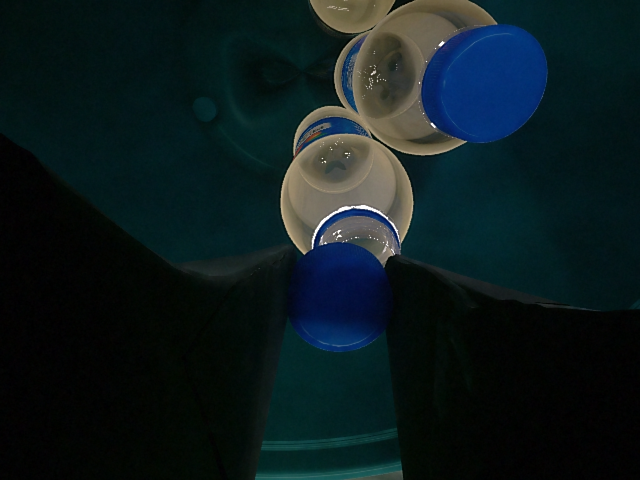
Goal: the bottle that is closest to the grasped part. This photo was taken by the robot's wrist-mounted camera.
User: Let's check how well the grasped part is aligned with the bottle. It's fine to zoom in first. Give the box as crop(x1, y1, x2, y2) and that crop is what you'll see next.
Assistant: crop(190, 160, 420, 390)
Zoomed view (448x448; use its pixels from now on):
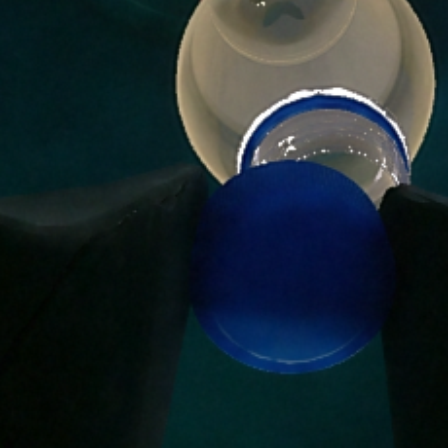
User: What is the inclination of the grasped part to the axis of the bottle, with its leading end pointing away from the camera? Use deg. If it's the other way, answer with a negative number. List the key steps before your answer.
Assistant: Leading end at (288, 248)
10 mm back along its center line: (291, 282)
If it were straight, that would be at (292, 287)
The difference has a component of 4.7 px closer to the camera
At about 5.67 px/mm, that's 4.7 / 5.67 = 0.8 mm
Its rear end leans asin(0.8 / 10) = 5° that way, so its leading end points farther from the camera
=> 5
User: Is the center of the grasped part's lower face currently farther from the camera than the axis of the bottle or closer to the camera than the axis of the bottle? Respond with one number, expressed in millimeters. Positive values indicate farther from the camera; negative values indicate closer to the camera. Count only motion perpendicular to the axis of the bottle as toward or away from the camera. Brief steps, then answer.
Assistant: Leading end at (288, 248), bottle at (333, 213)
Gap along the axis ≈ 5.7 mm
Pushed straight on, it lands at (286, 229)
Its miss has a component of 9.0 px farther from the camera
Scale that way ≈ 5.21 px/mm
Offset = 9.0 / 5.21 = 1.7 mm
=> 1.7
